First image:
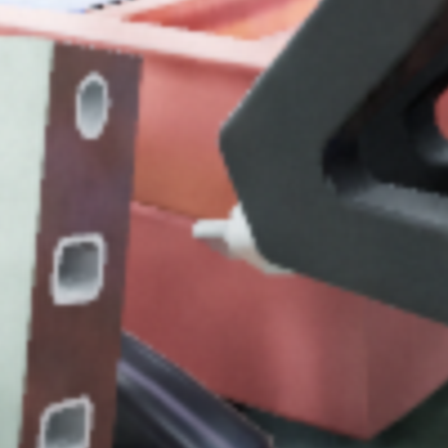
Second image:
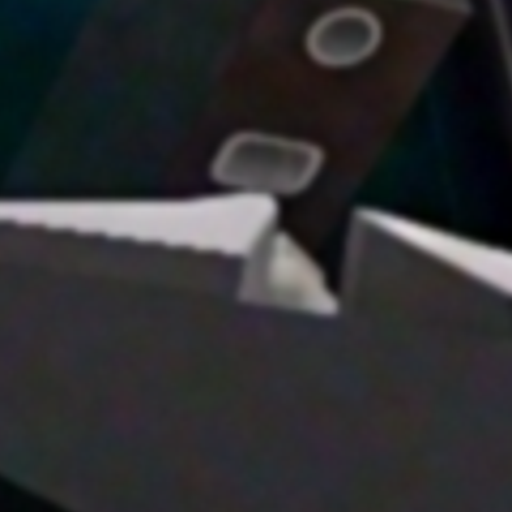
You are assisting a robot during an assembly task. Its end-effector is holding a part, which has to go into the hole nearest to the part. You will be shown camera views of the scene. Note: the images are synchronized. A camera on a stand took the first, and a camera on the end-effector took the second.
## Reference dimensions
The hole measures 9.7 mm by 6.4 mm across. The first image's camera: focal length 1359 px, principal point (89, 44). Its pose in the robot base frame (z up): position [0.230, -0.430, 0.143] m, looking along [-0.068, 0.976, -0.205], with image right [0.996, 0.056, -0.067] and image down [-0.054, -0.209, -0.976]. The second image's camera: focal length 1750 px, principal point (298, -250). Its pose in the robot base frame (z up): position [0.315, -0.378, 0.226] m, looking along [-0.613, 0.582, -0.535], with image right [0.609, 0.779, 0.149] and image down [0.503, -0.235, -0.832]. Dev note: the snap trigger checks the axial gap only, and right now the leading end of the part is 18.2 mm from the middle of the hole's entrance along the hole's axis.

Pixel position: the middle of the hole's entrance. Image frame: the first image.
(79, 269)
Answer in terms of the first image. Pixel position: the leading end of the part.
(211, 240)
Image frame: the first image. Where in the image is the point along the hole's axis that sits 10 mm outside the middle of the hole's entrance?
(153, 280)
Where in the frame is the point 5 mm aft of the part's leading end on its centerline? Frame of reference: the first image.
(245, 239)
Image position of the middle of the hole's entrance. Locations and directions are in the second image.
(267, 164)
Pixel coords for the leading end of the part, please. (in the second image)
(297, 256)
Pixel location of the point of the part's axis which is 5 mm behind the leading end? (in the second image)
(295, 286)
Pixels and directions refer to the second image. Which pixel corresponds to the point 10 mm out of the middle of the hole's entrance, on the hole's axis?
(284, 234)
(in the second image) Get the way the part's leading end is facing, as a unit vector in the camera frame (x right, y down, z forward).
[0.03, -0.32, 0.95]
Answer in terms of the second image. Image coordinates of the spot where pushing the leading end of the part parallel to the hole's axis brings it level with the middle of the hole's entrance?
(264, 124)
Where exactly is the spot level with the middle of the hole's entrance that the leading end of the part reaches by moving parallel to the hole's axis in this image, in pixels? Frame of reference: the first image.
(70, 222)
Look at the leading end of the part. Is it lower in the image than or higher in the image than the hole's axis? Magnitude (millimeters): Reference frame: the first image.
5.2 mm higher
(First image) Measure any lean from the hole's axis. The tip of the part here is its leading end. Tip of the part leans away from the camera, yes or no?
Yes
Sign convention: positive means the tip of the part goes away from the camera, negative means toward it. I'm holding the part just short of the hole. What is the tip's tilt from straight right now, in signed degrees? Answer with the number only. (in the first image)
19.7
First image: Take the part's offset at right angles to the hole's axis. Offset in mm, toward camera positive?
3.5 mm
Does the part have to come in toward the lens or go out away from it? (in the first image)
out
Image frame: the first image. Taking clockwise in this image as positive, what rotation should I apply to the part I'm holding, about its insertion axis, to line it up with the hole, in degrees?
-25.2°
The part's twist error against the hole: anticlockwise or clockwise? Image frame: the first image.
The twist error is clockwise.
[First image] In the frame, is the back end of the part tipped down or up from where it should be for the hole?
up
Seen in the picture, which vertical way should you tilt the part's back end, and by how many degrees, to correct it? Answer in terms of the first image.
Down, 6.5°
